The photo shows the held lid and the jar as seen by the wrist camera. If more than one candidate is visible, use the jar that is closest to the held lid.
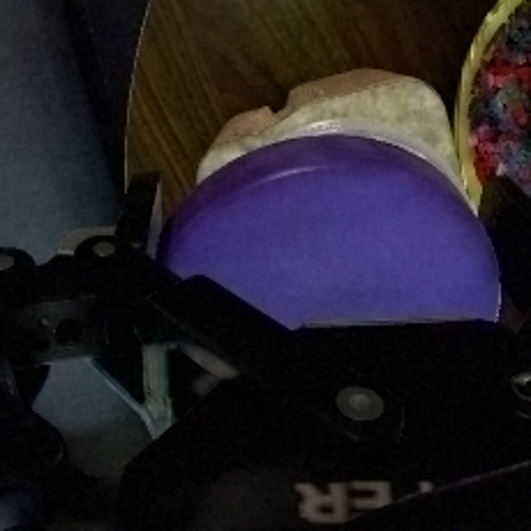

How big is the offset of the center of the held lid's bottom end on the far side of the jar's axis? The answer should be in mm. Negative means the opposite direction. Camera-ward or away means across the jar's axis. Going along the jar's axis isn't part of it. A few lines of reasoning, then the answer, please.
Leading end at (320, 298), jar at (354, 258)
Gap along the axis ≈ 37.5 mm
Pushed straight on, it lands at (312, 255)
Its miss has a component of 14.5 px toward the camera
Scale that way ≈ 2.84 px/mm
Offset = 14.5 / 2.84 = 5.1 mm
=> -5.1
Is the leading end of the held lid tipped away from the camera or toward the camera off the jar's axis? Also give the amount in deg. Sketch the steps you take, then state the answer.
If it were straight, the held lid would be seen about 23° from end-on
It's seen about 37° from end-on
Its rear end leans 37 - 23 = 14° away from the camera, so its leading end points toward the camera
=> Toward, 14°
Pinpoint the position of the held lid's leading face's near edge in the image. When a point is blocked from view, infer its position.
(273, 141)
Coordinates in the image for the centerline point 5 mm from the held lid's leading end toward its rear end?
(323, 309)
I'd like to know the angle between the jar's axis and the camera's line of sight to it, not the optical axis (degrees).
20°
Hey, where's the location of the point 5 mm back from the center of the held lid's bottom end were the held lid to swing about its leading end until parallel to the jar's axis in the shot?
(321, 305)
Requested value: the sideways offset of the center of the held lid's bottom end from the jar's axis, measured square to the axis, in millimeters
13.9 mm
